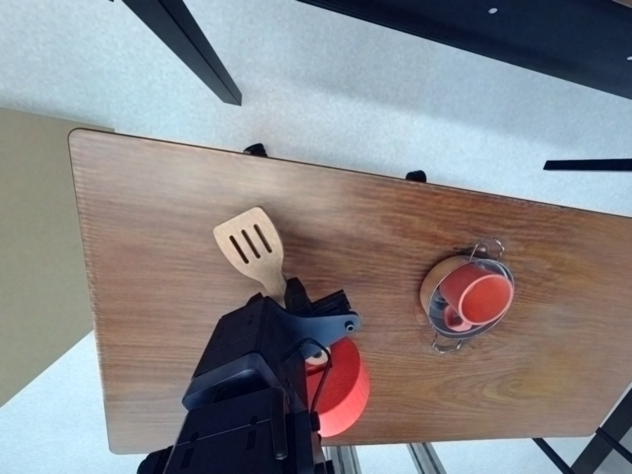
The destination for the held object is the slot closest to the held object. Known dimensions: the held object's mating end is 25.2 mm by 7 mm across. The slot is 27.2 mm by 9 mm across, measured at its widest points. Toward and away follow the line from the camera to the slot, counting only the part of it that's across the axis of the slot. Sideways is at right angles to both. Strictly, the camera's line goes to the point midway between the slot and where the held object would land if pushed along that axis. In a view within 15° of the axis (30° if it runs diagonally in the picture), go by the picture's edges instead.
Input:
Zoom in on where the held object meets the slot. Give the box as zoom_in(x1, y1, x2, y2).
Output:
zoom_in(290, 310, 390, 410)
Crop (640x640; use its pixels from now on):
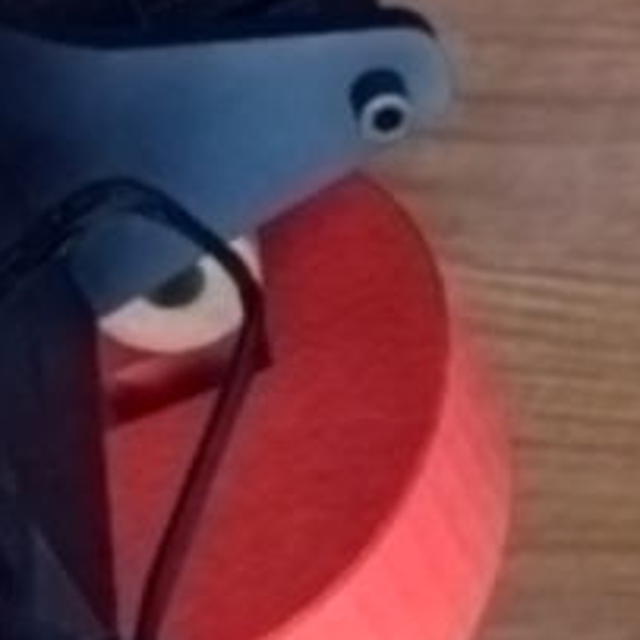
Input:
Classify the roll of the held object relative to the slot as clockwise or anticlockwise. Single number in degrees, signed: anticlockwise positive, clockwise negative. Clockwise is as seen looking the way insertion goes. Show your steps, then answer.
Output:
Across its leading end, its midline runs from x=169, y=339 to x=243, y=309
Matched to the slot, that would run from x=169, y=339 to x=243, y=309
So it's rolled about 0°
=> 0
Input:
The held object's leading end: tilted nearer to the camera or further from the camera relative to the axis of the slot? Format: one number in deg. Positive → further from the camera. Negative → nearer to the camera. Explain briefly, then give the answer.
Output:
If it were straight, the held object would be seen about 45° from end-on
It's seen about 45° from end-on
Its tail end leans 45 - 45 = 0°
=> 0
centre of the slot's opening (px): x=184, y=372
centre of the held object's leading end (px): x=206, y=324
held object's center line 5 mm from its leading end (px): x=192, y=301
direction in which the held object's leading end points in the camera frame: [0.41, 0.85, 0.32]
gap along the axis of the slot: 4.7 mm
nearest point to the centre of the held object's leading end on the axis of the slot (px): x=171, y=351
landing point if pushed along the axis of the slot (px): x=219, y=346
